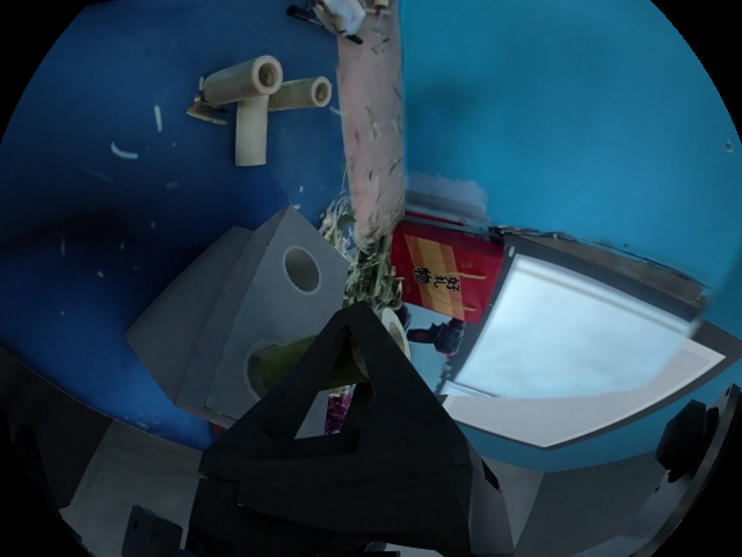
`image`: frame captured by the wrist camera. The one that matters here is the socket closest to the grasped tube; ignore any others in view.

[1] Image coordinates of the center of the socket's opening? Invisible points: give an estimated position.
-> (273, 373)

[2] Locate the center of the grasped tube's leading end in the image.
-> (279, 372)

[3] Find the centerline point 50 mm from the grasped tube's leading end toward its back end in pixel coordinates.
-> (365, 349)

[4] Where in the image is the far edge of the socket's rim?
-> (295, 368)

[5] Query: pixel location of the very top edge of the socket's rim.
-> (266, 343)

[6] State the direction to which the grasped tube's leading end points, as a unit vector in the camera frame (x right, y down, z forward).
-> [-0.87, 0.36, 0.32]

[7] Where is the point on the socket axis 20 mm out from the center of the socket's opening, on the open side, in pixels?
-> (298, 367)

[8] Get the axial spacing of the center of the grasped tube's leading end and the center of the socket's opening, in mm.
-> 4.9 mm

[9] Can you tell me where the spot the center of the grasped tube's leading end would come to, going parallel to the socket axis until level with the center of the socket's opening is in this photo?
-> (273, 373)

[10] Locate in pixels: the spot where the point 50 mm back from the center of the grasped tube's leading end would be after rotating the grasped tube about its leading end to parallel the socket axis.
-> (357, 354)

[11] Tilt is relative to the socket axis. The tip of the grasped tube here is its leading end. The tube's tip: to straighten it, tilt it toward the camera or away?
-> Away, by 8°.

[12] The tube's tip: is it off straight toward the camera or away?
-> Toward, by 8°.

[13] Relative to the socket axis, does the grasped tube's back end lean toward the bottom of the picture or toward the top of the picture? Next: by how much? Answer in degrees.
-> Up, 1 deg
